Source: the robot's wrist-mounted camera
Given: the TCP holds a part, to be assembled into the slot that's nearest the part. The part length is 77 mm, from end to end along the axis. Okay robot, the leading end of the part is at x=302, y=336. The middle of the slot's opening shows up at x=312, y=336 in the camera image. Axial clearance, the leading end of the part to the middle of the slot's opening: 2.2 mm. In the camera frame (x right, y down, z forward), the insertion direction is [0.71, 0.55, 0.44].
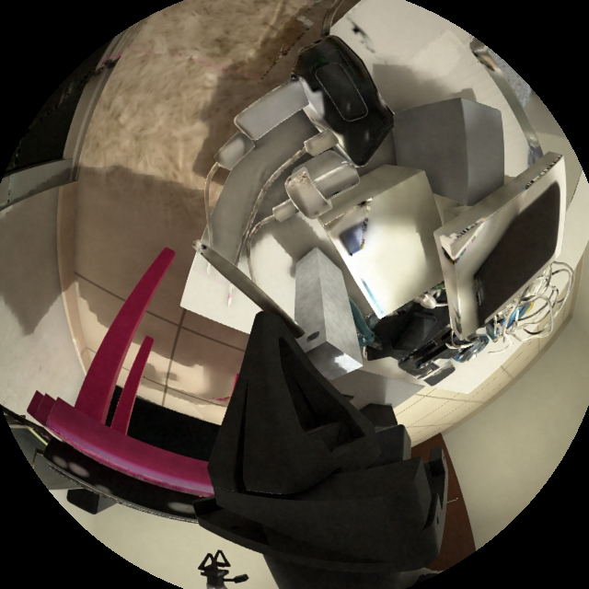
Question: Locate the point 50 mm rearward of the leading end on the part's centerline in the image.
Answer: x=231, y=274
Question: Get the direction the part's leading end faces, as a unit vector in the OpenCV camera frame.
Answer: [0.73, 0.66, 0.20]
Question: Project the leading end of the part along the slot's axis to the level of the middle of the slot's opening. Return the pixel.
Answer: x=304, y=338
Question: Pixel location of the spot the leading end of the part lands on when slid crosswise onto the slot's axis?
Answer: x=310, y=334
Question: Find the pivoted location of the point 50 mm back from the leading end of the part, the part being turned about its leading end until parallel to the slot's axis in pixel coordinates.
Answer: x=225, y=284
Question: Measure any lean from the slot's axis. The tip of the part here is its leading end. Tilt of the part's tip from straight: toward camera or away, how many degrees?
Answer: Toward, 14°
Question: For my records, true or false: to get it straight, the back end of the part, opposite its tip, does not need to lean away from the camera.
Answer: True
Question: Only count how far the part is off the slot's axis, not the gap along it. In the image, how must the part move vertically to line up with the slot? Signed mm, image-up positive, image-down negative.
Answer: +3.1 mm
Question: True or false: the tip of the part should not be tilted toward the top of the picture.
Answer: False
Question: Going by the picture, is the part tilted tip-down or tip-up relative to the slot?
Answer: tip-down
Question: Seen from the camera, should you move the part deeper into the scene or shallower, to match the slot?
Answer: Shallower
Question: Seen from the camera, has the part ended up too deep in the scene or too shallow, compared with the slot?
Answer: Too deep
